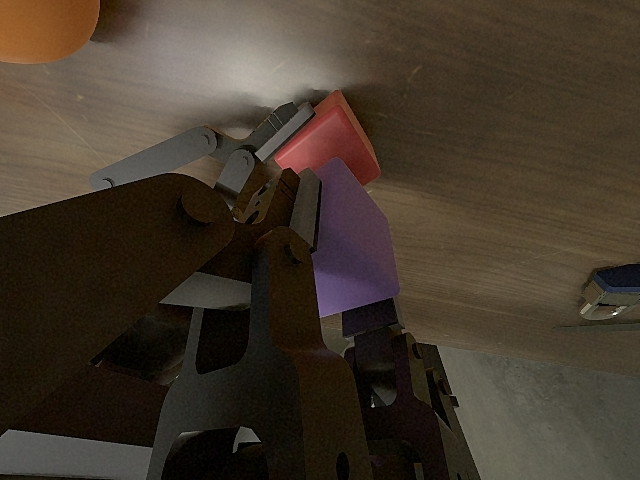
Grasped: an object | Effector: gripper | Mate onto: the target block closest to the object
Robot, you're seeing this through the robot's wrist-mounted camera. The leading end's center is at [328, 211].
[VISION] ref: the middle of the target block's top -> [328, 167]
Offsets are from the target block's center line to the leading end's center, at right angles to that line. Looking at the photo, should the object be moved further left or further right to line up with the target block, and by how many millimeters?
Further left, 1.0 mm
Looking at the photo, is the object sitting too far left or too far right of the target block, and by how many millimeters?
Too far right, 1.0 mm
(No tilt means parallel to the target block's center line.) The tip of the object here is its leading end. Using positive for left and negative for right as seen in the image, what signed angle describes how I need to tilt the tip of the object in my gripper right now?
3°
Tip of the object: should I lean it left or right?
Left.
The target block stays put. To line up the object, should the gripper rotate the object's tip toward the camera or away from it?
Rotate the tip 4° away from the camera.
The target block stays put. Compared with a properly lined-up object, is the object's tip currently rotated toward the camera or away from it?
The tip is rotated 4° toward the camera.
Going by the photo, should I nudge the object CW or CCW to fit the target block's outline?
Nudge it 2° CW.
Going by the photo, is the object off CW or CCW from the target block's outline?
It's off 2° CCW.
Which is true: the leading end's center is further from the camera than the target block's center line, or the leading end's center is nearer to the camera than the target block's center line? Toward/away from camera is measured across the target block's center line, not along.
Further
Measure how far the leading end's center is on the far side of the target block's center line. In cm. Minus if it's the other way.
1.16
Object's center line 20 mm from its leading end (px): [325, 241]
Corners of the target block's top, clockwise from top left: [273, 159], [338, 105], [382, 175], [321, 212]
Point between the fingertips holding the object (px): [332, 235]
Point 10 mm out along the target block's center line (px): [328, 176]
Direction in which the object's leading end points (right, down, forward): [0.09, -0.71, 0.69]
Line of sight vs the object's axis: 39°
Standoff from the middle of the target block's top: 2.23 cm
